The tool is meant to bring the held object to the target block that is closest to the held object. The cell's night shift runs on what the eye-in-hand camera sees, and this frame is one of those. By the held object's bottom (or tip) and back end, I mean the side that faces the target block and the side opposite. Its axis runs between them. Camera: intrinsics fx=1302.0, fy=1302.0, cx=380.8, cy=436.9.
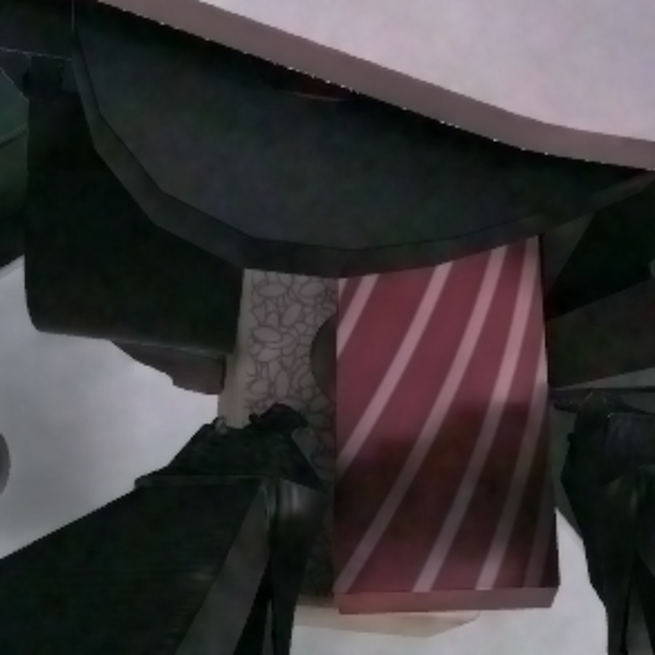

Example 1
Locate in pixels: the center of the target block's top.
(368, 356)

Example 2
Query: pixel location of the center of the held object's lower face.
(440, 328)

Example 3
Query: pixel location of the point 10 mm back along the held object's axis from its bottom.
(440, 288)

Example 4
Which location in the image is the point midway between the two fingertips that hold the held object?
(441, 428)

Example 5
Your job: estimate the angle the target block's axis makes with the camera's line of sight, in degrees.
23

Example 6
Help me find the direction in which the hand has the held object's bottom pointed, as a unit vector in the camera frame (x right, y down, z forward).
[0.04, 0.40, 0.92]

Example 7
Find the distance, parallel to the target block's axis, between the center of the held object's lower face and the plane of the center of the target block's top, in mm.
16.9 mm

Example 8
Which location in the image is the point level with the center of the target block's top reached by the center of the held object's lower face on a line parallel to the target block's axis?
(407, 368)

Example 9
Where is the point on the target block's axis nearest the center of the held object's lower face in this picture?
(398, 314)

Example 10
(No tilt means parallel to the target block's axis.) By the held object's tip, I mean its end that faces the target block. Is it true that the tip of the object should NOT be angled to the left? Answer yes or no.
no

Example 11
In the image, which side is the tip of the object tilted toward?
Right

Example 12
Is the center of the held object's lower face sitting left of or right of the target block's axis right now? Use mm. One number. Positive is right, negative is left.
5.5

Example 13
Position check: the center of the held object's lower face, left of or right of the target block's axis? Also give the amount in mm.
5.5 mm right

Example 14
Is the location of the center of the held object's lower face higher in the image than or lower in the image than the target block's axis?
lower

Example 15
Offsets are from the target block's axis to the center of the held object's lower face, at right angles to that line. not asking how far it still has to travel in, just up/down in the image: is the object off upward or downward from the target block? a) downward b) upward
a

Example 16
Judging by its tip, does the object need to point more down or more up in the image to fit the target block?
up

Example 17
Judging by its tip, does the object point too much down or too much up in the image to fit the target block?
down
